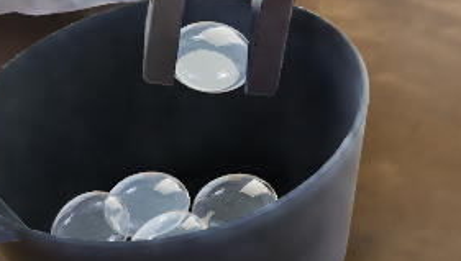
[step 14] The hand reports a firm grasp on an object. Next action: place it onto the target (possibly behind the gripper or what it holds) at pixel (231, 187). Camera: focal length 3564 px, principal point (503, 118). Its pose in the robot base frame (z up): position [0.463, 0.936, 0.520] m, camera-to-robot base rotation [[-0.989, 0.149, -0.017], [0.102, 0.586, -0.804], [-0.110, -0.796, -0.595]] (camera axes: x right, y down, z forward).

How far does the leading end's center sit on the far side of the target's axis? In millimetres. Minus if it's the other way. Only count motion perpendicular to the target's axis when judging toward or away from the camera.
0
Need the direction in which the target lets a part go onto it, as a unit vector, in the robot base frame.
[0.00, 0.00, -1.00]
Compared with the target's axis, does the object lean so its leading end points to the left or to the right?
left
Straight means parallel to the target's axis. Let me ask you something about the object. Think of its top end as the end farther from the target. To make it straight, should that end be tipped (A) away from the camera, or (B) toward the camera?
A
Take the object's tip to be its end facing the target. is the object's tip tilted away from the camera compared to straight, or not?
yes
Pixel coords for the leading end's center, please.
(208, 69)
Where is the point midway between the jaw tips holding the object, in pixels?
(209, 63)
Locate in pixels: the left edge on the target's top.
(205, 192)
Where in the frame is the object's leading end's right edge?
(249, 69)
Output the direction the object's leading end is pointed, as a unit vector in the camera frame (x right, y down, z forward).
[-0.18, 0.73, 0.66]
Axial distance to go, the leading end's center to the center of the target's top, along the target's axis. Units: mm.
33 mm
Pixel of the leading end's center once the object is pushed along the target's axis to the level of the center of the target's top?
(231, 188)
